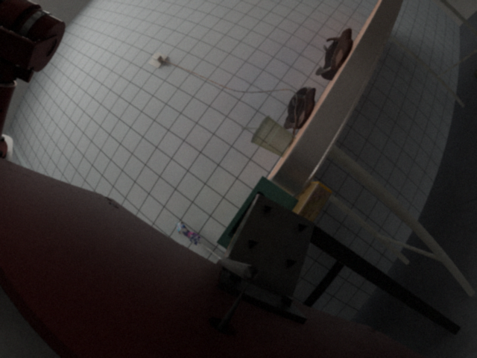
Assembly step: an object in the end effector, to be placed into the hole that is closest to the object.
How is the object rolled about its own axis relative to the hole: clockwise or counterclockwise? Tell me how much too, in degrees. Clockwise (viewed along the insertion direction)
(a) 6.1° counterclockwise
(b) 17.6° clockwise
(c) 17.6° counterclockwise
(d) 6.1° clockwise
a
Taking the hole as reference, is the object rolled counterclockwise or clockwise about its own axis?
Counterclockwise
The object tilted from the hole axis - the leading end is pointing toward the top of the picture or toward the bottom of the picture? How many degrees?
Unclear from this view: probably between 20.0° up and 13.0° down. I'd look again from closer, or from another side.
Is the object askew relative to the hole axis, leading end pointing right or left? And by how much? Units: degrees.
Unclear from this view: somewhere between 20.0° left and 13.0° right. A closer look or another angle would help.
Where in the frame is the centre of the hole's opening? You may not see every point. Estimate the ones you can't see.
[246, 215]
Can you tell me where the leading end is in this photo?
[247, 219]
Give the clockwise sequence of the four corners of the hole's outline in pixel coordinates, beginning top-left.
[258, 190], [265, 195], [234, 240], [227, 235]
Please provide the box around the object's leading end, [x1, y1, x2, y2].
[233, 196, 263, 240]
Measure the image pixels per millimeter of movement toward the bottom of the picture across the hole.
0.7
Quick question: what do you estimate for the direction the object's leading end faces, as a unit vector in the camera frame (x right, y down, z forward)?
[0.15, -0.14, 0.98]
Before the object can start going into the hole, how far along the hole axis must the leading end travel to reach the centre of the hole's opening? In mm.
Can't tell exactly from nearly end-on: about 16 to 48 mm. A side view would settle it.
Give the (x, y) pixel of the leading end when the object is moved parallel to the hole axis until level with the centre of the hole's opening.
[248, 216]
